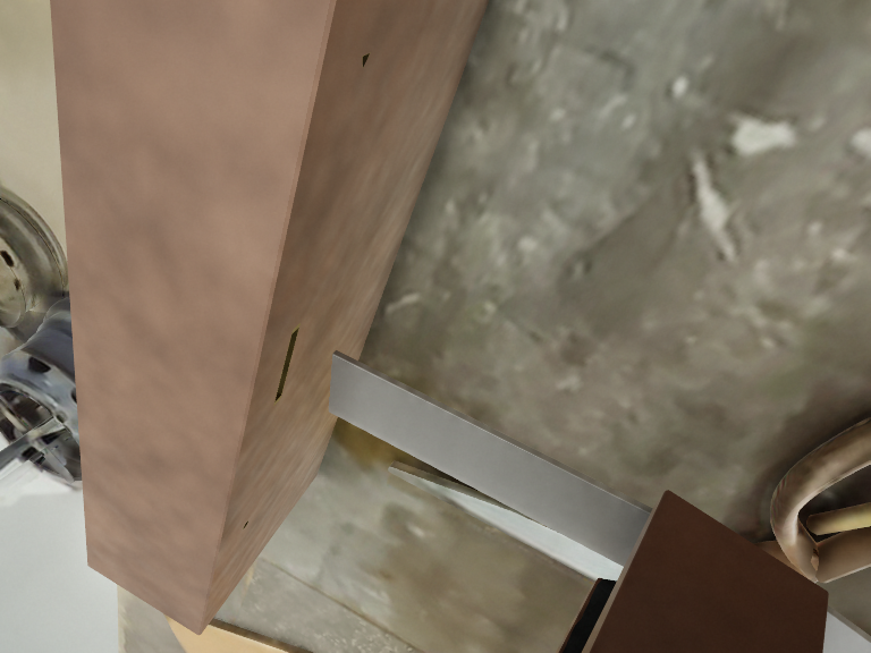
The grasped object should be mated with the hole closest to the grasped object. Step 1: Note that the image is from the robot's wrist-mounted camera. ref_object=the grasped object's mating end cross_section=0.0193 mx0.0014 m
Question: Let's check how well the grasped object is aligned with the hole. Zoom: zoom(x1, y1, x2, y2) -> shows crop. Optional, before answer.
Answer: zoom(230, 150, 660, 580)
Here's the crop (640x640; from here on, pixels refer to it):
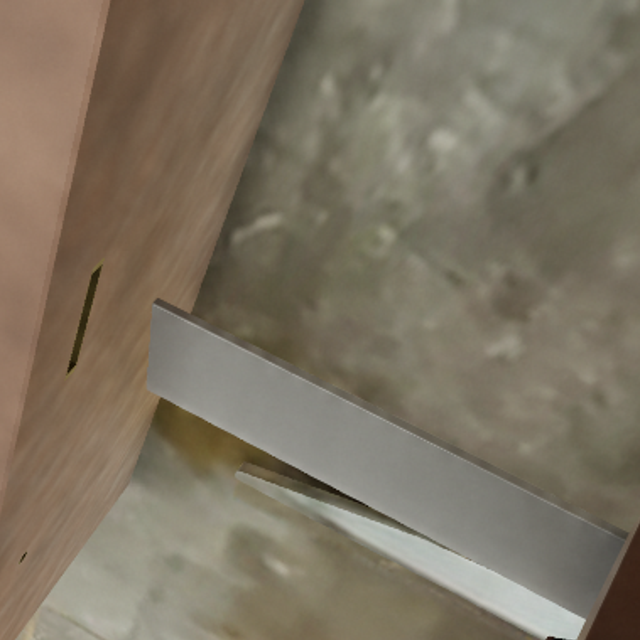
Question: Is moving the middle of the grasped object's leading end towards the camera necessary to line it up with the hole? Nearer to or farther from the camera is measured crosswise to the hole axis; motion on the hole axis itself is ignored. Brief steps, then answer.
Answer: Leading end at (149,344), hole at (83,322)
Gap along the axis ≈ 8.1 mm
Pushed straight in, it lands at (99,315)
Its miss has a component of 10.3 px away from the camera
Scale that way ≈ 1.88 px/mm
Offset = 10.3 / 1.88 = 5.5 mm
Answer: Yes
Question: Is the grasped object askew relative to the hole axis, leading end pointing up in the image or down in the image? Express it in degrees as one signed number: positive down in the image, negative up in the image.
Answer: 2
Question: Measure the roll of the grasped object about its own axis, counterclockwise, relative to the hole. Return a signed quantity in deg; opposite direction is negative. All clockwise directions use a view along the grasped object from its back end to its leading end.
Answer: 6
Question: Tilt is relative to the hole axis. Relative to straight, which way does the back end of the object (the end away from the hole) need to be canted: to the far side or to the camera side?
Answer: Far side
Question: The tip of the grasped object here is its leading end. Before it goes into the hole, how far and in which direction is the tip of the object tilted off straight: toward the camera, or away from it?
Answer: 7° away from the camera
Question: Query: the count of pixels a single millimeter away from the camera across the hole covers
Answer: 2.0
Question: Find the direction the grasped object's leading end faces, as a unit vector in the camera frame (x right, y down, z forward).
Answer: [-0.88, -0.43, 0.20]
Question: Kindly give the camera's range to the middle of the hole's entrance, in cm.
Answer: 13.0 cm
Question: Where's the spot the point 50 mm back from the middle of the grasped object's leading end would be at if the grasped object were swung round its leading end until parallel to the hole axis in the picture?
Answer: (471,527)
